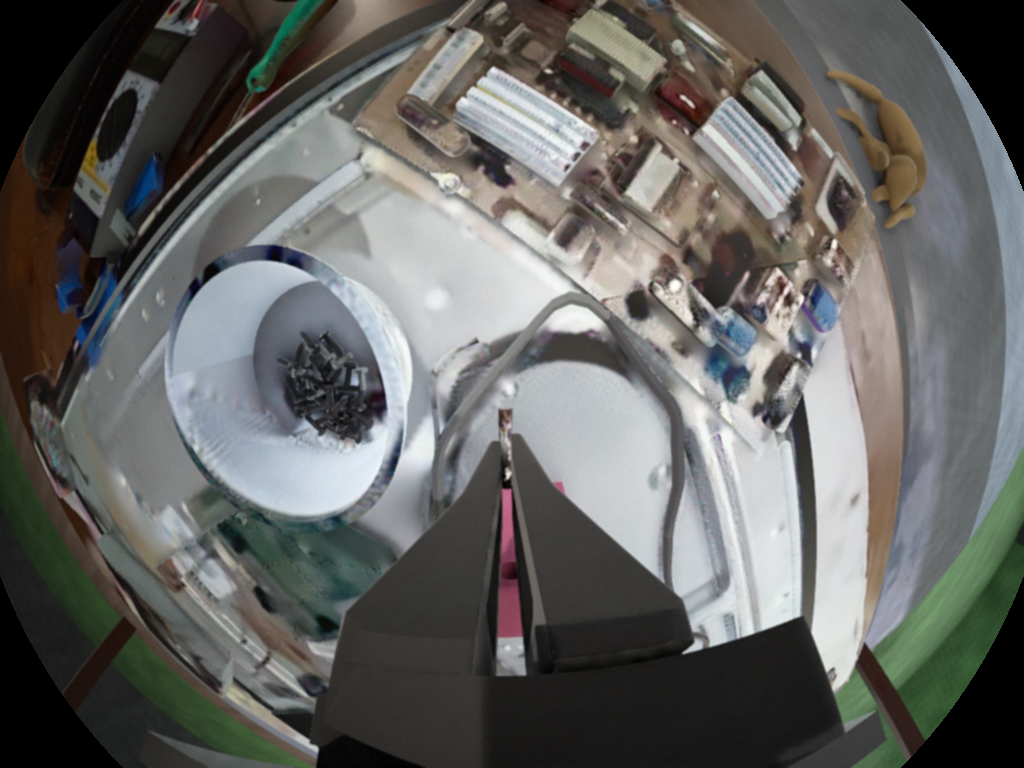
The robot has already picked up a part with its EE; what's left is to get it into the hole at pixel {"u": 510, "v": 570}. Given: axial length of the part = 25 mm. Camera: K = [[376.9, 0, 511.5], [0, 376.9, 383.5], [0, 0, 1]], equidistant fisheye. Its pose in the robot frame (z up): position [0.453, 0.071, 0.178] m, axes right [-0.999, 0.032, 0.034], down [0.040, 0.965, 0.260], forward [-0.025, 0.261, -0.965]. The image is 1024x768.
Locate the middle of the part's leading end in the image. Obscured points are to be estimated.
(506, 486)
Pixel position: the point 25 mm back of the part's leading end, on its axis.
(503, 408)
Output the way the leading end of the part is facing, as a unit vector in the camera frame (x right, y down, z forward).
[0.03, 0.99, 0.16]
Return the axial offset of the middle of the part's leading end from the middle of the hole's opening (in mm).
28.6 mm
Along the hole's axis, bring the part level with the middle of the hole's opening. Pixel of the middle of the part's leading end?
(510, 555)
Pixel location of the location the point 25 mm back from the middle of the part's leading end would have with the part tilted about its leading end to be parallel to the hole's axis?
(503, 411)
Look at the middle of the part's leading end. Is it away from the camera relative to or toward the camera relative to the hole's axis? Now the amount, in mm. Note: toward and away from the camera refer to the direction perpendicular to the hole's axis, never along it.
Away, 8.0 mm
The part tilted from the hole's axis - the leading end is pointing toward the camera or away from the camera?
Toward
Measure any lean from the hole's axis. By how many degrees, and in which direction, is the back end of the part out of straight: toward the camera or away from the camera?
6°, away from the camera
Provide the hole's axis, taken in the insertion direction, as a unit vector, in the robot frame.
[0.00, 1.00, 0.00]
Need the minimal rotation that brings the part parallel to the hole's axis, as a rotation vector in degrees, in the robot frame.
[-6, 0, 0]
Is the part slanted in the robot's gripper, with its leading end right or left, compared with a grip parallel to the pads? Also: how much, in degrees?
Right, 1 degree
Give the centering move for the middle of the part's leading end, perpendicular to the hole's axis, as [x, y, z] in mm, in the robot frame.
[0.0, 0.0, 8.0]
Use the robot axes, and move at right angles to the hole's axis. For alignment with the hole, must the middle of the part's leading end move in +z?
Yes
